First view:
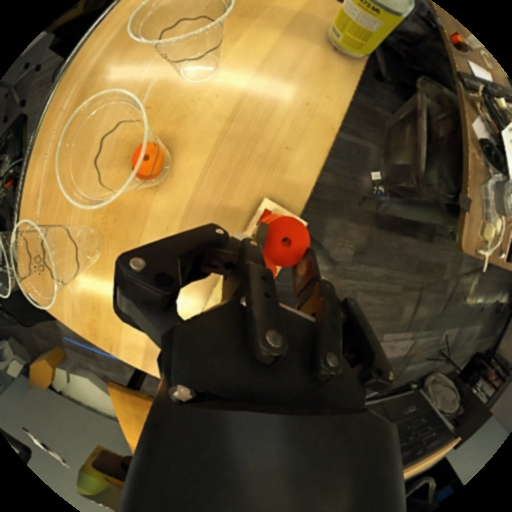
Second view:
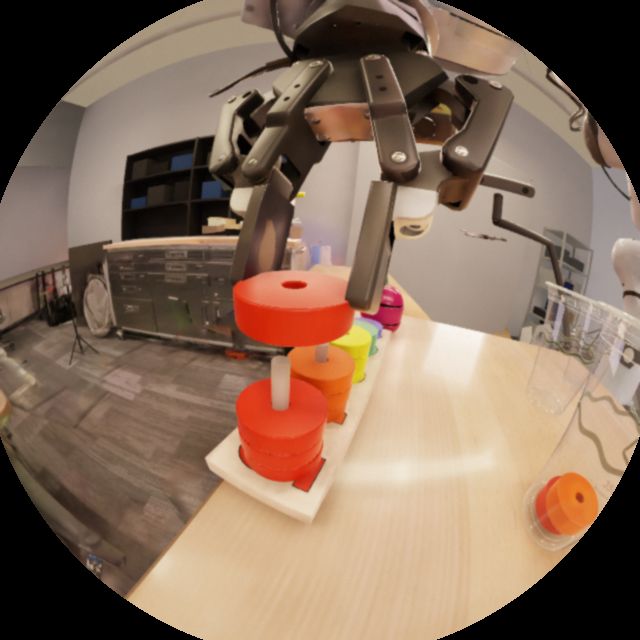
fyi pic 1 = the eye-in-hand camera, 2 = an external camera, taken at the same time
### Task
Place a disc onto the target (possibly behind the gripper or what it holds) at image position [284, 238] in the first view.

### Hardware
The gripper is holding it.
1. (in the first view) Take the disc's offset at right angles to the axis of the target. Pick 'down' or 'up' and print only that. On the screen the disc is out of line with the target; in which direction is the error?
up
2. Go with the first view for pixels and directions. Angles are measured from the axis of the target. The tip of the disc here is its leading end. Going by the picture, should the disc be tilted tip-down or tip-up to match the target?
tip-up
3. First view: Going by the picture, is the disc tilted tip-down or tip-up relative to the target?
tip-down
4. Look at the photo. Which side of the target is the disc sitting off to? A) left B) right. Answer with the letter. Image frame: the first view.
A
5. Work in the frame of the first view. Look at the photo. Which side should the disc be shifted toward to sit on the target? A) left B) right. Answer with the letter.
B
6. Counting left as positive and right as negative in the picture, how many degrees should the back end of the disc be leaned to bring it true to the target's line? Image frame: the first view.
2°
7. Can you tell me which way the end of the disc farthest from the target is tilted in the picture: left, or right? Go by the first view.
Right
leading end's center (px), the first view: x=282, y=240
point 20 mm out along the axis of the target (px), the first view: x=288, y=243
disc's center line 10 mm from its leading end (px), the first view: x=285, y=241
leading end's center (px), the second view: x=294, y=316
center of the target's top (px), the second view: x=281, y=359
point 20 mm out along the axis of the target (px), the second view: x=283, y=305
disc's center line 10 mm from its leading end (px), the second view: x=295, y=285
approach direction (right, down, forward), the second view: [-0.10, 0.93, 0.36]
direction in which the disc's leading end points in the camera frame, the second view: [-0.06, 0.90, 0.43]
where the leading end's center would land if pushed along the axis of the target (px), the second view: x=291, y=362
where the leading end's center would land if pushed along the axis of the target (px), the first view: x=279, y=236
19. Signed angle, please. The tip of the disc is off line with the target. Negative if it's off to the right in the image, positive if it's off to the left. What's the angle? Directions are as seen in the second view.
-2°
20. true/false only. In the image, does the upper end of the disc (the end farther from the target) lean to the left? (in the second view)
true
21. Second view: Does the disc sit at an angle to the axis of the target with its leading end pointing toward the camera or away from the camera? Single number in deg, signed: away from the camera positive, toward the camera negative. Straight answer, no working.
+4
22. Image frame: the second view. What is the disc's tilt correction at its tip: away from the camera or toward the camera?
The tip needs 4° toward the camera.
